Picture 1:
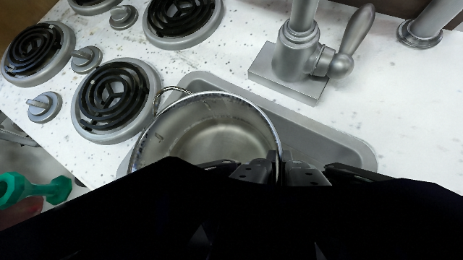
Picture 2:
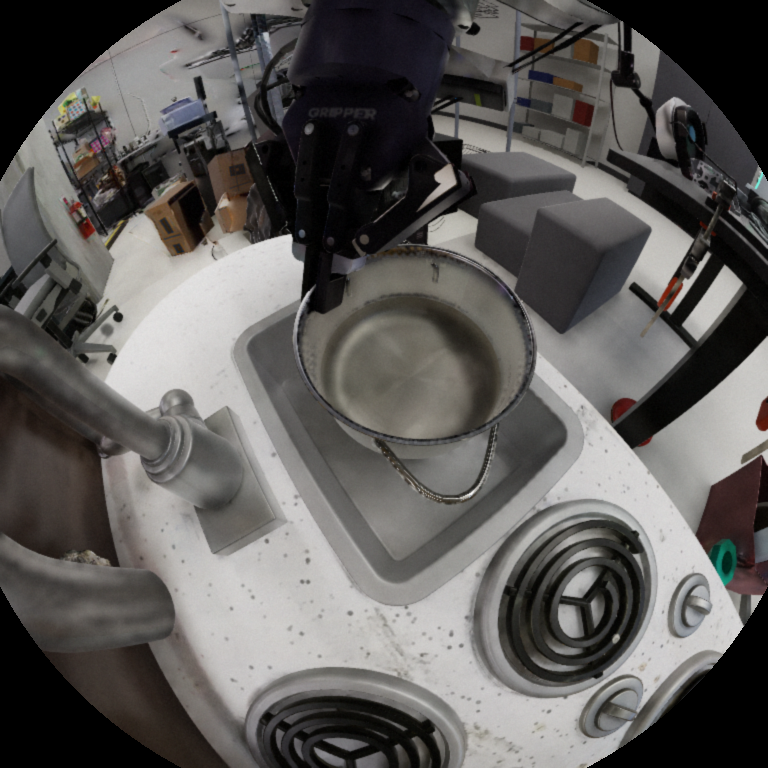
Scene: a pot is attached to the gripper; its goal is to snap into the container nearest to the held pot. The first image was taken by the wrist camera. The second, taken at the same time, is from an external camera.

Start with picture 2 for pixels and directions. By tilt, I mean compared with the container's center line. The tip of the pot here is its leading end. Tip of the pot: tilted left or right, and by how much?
Left by 2°
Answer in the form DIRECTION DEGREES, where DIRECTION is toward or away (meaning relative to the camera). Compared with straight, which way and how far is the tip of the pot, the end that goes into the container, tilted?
away 6
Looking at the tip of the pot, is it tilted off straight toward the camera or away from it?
Away
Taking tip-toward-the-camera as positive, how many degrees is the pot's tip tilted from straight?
-6 degrees
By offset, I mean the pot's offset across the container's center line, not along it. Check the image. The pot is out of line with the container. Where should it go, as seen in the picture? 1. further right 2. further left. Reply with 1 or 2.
2
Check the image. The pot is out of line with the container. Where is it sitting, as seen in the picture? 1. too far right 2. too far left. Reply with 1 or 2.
1
